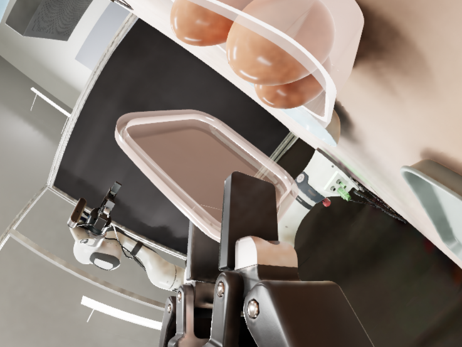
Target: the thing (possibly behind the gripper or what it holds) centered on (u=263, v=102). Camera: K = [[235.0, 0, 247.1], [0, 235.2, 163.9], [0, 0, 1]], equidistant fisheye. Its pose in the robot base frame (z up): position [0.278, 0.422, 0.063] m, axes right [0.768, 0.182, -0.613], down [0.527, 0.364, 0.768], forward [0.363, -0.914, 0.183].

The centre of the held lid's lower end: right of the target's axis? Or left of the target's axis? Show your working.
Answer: Leading end at [218, 155], target at [263, 102]
Gap along the axis ≈ 41.5 mm
Pushed straight on, it lands at [261, 100]
Its miss has a component of 3.1 px left
Scale that way ≈ 1.73 px/mm
Offset = 3.1 / 1.73 = 1.8 mm
Final answer: Left

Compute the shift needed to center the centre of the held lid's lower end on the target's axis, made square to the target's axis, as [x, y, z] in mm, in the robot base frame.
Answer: [1.5, 1.6, 0.0]

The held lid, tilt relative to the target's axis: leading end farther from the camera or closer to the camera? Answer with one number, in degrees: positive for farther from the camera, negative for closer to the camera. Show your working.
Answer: If it were straight, the held lid would be seen about 103° from end-on
It's seen about 116° from end-on
Its back end leans 116 - 103 = 13° farther from the camera, so its leading end points closer to the camera
Final answer: -13

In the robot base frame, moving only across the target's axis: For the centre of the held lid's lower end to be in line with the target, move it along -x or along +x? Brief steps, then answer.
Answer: Move right ≈ 1.8 mm, along [0.97, 0.26, 0.00]
Move farther from the camera ≈ -1.2 mm, along [0.26, -0.97, 0.00]
x: 1.8 × 0.97 + -1.2 × 0.26 = 1.4 mm
Final answer: +x

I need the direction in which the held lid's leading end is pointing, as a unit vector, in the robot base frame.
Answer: [-0.17, 0.19, -0.97]

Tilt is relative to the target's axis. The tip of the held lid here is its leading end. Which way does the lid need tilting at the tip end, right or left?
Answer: Right

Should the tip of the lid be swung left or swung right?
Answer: It should be swung right.

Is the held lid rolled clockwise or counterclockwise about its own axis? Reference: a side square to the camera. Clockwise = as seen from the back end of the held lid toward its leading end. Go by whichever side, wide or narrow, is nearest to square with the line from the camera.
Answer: Counterclockwise

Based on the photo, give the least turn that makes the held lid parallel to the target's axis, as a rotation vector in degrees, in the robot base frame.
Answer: [-11, -10, 0]

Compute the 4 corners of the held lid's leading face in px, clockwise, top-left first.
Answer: [101, 114], [205, 109], [304, 185], [250, 260]

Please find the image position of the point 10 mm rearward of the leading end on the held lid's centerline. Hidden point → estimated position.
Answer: [211, 168]

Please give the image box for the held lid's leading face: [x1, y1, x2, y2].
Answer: [101, 109, 304, 260]

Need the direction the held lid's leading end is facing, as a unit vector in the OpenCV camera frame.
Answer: [0.50, -0.76, -0.41]

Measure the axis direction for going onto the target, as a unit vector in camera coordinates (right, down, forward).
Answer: [0.61, -0.77, -0.18]

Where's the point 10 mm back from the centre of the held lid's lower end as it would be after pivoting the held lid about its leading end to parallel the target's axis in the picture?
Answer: [209, 168]
